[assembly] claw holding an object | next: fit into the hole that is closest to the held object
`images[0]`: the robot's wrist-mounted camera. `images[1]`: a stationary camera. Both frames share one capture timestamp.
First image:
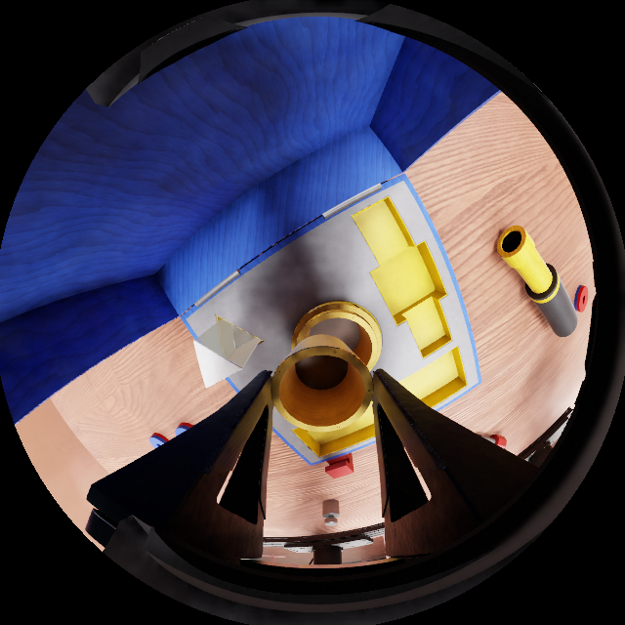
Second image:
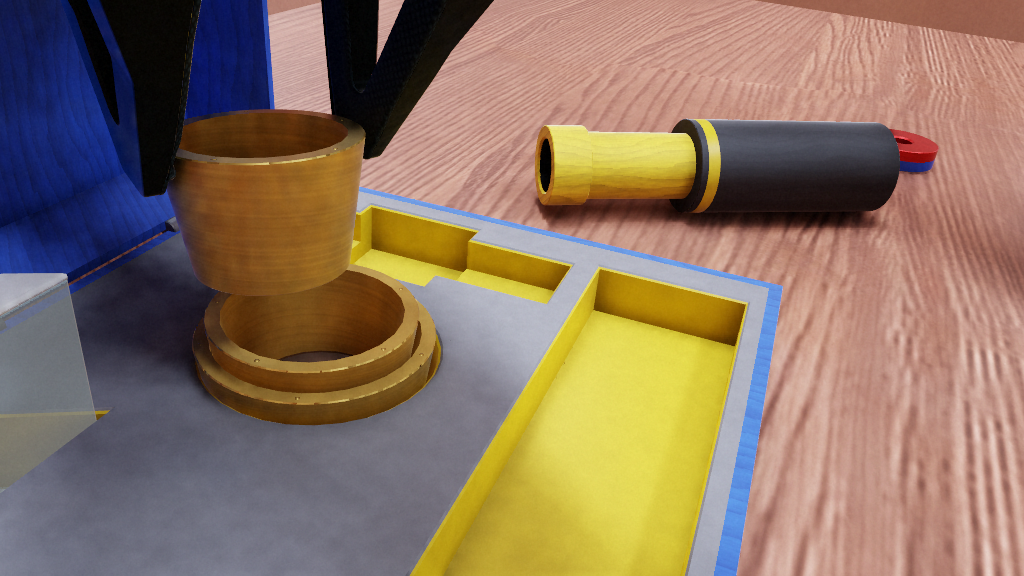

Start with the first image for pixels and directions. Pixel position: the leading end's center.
[321, 364]

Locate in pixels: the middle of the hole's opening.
[336, 351]

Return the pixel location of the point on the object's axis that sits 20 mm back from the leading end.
[321, 382]

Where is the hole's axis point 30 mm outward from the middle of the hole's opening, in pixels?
[340, 379]

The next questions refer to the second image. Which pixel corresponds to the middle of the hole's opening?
[314, 310]

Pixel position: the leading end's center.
[274, 264]

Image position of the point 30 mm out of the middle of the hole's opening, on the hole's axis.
[309, 196]

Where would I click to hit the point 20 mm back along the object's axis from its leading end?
[265, 179]

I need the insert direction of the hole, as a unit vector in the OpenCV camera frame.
[-0.08, 0.87, 0.49]

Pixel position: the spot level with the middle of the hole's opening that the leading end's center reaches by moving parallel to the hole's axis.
[277, 320]

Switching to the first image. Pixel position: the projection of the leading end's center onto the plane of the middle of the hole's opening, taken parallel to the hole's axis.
[321, 351]

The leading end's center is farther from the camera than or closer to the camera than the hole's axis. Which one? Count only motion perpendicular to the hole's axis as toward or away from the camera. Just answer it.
Closer

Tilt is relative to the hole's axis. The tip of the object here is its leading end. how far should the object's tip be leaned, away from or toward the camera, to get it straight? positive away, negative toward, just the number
-5°

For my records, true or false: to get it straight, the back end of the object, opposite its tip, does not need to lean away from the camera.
False

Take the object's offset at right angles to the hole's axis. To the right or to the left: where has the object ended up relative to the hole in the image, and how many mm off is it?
To the left, 9.2 mm

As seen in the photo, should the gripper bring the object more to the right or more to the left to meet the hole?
It should bring it more to the right.

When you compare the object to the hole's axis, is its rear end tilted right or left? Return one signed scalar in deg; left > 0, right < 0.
-1
